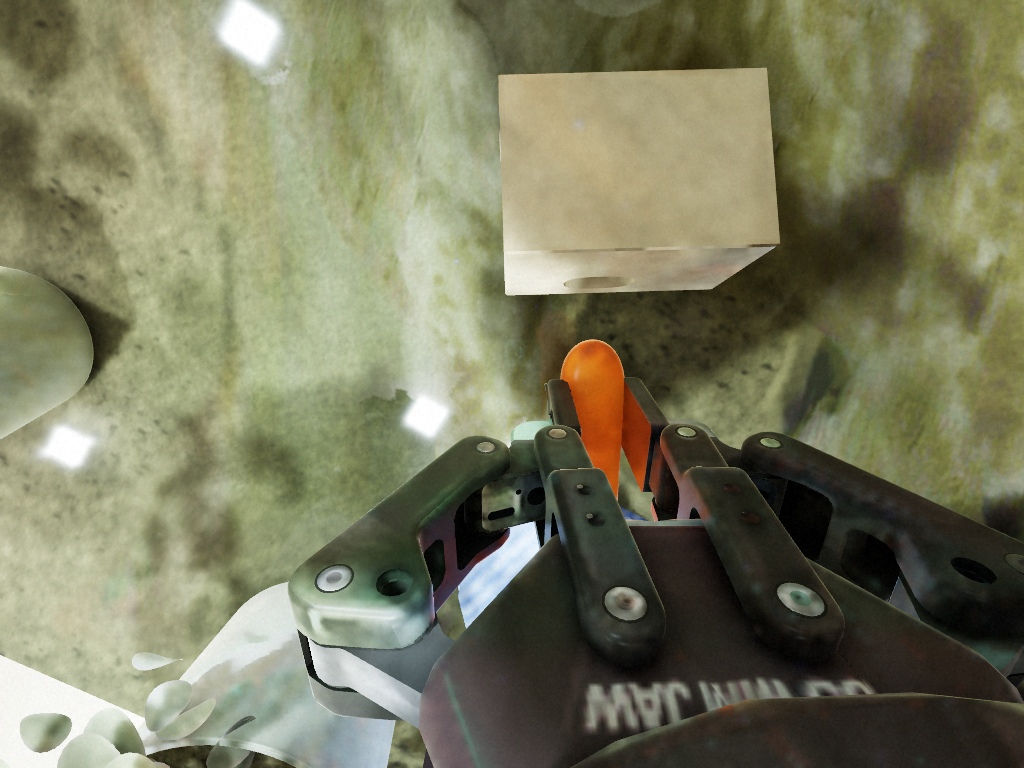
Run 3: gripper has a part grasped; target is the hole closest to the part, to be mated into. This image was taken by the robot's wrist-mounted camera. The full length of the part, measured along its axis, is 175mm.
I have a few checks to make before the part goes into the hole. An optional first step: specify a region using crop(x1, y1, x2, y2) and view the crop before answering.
crop(490, 210, 740, 460)
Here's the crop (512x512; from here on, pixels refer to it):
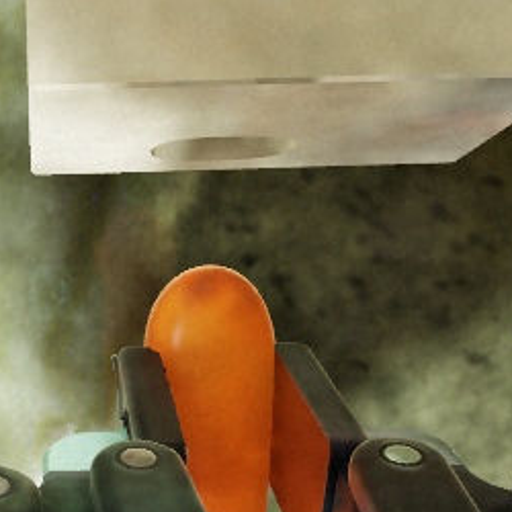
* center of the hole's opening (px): (222, 149)
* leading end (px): (207, 265)
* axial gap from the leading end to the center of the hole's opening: 16 mm
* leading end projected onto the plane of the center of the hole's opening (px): (203, 170)
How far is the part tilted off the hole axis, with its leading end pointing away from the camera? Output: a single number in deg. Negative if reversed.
-5
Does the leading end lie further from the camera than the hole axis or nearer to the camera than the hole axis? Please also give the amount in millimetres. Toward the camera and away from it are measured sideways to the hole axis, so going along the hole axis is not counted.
further, 12 mm
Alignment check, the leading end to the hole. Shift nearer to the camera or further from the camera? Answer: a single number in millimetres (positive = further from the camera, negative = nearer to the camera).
-12
